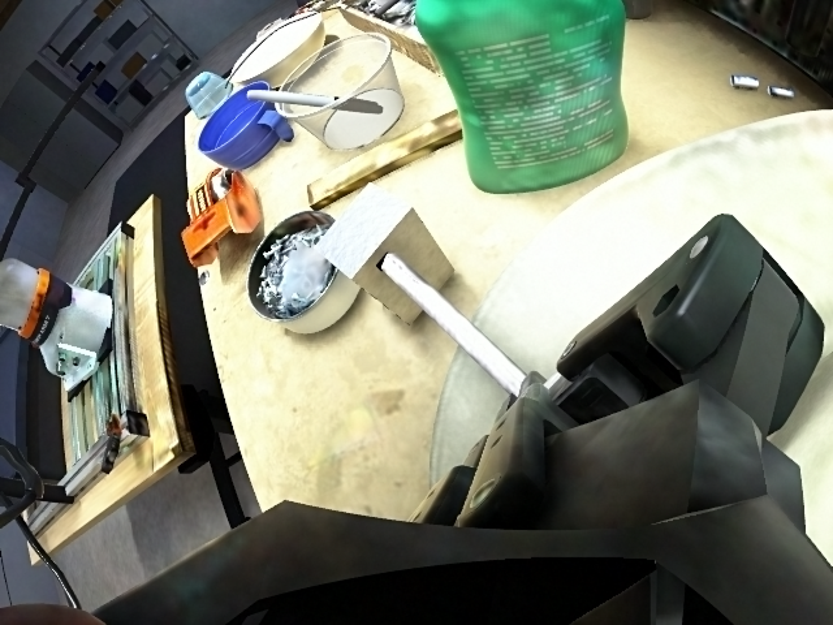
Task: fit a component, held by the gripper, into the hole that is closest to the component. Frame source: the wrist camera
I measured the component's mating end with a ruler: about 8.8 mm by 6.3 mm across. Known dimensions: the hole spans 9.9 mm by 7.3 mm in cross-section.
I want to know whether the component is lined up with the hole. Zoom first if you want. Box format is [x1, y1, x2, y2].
[350, 190, 490, 330]
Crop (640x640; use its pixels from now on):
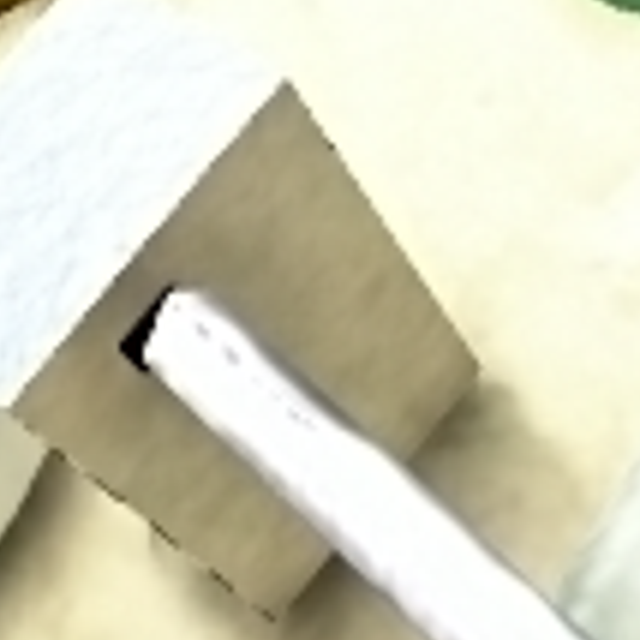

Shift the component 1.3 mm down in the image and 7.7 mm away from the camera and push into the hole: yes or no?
No. Tilt the component's back end 6 degrees up in the image, pivoting on its leading end. Turn it 35 degrees clockwise, as seen from its back end. Then make that move, and push it straight in.

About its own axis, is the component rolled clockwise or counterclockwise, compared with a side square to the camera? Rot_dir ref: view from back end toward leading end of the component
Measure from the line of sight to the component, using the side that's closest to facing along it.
Counterclockwise

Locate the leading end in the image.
[174, 323]

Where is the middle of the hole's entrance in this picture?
[159, 327]

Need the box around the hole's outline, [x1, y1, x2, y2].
[115, 277, 202, 375]

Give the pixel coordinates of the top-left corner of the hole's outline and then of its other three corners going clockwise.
[174, 277], [202, 307], [145, 375], [115, 347]

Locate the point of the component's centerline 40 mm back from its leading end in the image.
[431, 566]

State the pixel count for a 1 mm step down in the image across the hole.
9.2

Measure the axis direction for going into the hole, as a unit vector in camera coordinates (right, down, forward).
[-0.68, -0.55, 0.48]

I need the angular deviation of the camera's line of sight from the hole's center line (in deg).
53 degrees

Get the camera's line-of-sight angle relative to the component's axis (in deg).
54 degrees

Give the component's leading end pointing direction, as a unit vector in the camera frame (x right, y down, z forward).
[-0.63, -0.62, 0.47]

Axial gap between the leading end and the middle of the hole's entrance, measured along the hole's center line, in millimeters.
7.1 mm

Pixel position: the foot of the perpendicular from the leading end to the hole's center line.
[202, 358]

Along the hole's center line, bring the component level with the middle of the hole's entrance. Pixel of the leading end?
[131, 291]
